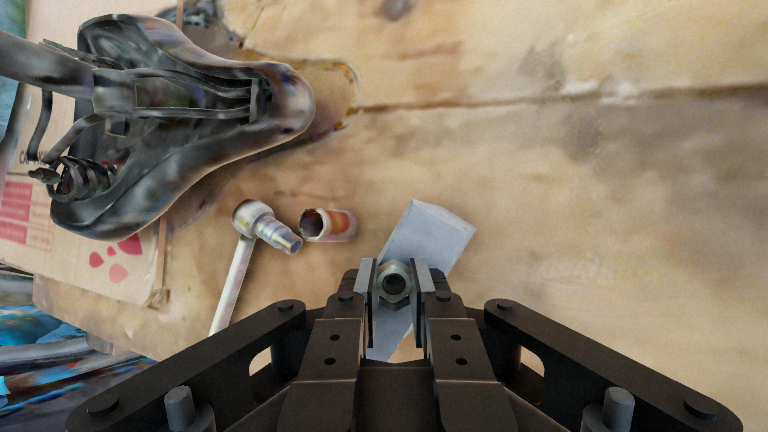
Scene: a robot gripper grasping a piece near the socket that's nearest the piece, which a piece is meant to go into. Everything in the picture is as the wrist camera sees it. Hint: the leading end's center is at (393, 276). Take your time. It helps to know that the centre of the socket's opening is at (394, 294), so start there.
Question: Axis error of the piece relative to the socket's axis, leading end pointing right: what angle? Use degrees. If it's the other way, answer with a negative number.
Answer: 0

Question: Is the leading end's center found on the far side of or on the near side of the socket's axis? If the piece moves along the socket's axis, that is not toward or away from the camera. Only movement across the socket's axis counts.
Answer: Near side

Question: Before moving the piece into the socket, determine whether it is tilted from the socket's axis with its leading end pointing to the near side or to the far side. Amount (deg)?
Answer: 3° to the far side

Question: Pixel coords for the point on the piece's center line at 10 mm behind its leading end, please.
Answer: (393, 284)

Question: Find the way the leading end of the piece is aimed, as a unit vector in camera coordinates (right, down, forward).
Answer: [0.02, -0.16, 0.99]

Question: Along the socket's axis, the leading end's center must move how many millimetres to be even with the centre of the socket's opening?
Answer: 3.9 mm

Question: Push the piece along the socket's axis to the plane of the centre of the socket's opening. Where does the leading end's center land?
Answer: (393, 273)
